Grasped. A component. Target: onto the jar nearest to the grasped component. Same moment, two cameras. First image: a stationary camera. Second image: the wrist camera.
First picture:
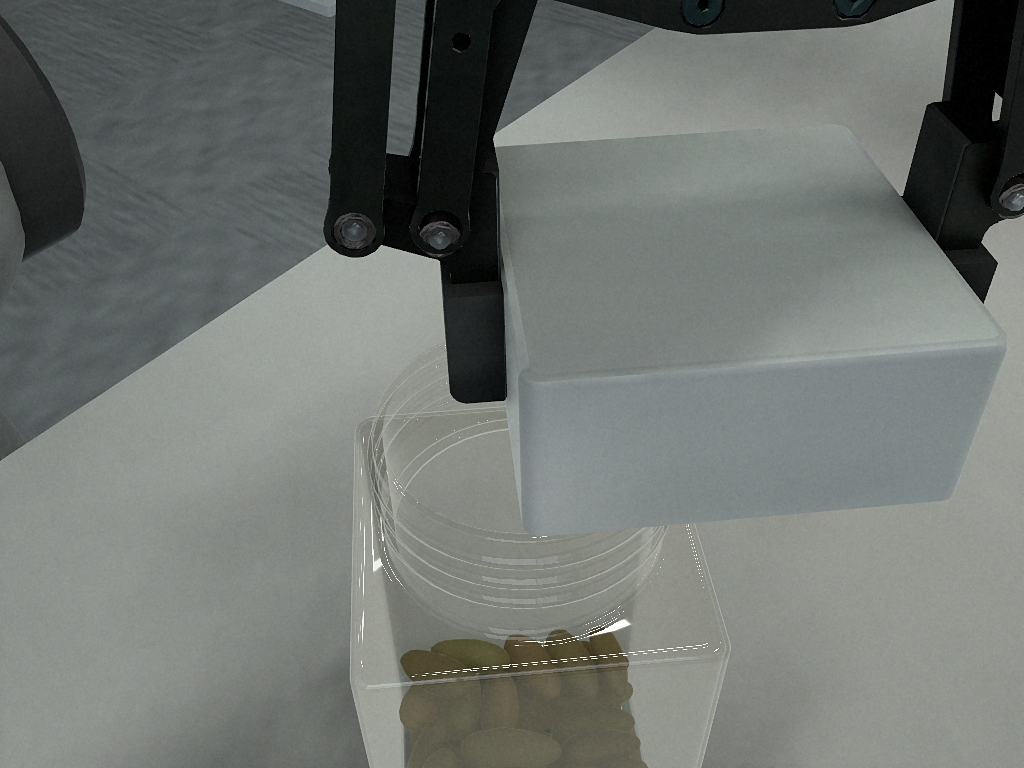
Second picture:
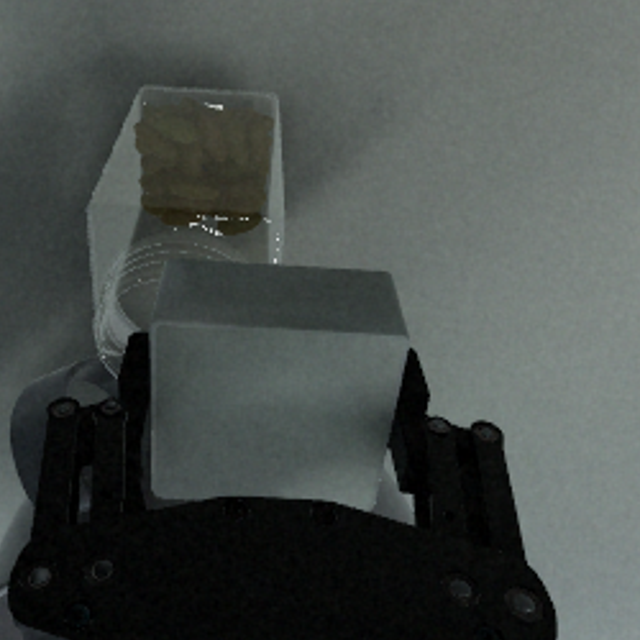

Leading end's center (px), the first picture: [693, 378]
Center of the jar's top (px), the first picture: [523, 420]
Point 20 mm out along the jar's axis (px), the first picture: [522, 316]
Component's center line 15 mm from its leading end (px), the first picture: [703, 296]
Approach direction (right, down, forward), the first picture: [0.01, 0.73, 0.68]
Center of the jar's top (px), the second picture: [176, 342]
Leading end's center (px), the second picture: [270, 353]
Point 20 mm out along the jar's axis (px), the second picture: [167, 395]
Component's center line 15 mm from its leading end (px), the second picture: [270, 392]
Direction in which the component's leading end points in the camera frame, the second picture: [0.03, -0.49, 0.87]
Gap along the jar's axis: 4.4 mm
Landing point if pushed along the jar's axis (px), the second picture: [270, 343]
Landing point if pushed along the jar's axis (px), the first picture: [690, 399]
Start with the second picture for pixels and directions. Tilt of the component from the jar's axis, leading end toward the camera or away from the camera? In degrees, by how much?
3° away
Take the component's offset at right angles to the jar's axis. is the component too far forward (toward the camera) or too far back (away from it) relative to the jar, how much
too far forward, 2.3 mm
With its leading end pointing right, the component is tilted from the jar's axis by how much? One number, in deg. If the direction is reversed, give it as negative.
0
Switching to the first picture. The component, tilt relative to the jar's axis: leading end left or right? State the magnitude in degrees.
1° right
